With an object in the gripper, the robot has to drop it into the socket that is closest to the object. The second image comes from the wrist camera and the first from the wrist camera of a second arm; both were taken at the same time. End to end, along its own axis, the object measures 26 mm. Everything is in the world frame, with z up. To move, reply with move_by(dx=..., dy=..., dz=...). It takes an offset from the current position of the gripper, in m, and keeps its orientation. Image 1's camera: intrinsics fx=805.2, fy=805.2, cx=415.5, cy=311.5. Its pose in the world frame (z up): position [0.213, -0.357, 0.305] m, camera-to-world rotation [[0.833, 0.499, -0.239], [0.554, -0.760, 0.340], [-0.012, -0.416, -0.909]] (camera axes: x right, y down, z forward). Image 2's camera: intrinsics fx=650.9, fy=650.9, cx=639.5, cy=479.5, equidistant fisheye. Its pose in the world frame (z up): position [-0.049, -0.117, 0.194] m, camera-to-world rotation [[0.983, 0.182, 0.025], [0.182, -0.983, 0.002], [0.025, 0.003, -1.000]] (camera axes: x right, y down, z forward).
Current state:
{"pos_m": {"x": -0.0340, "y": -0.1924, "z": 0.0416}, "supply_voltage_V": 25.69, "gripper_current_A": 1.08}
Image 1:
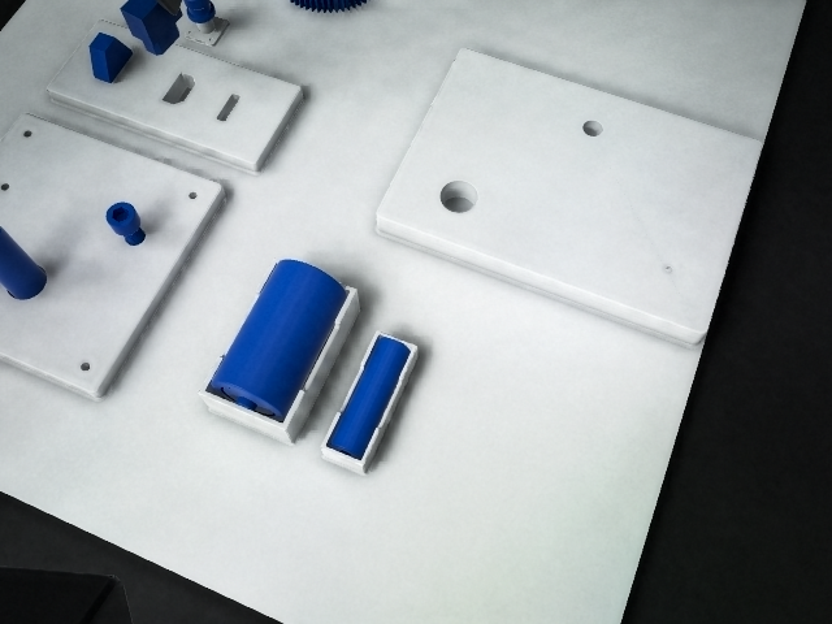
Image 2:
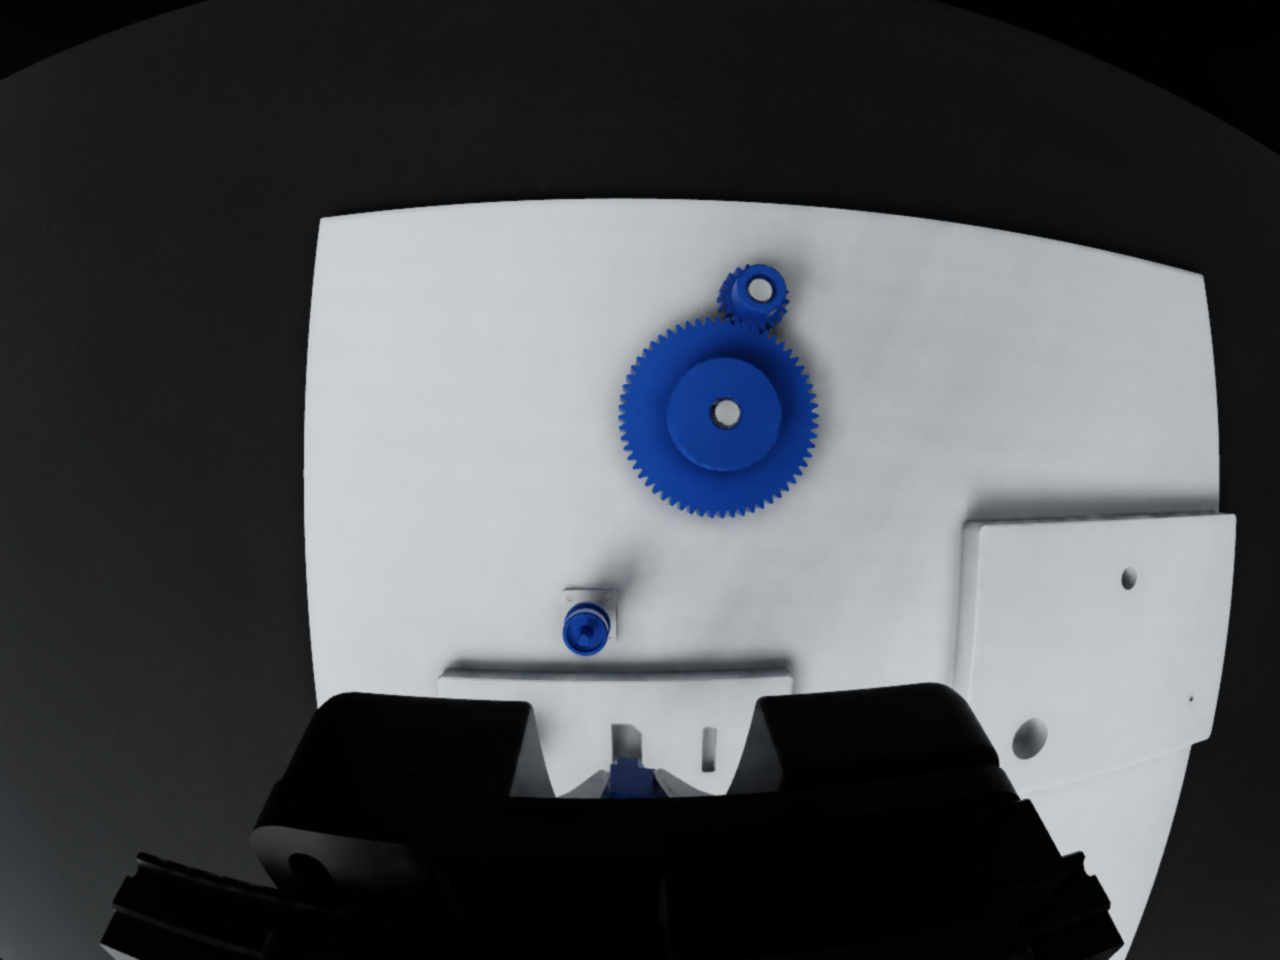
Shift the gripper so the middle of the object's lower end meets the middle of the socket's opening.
move_by(dx=0.0006, dy=-0.0023, dz=-0.0297)
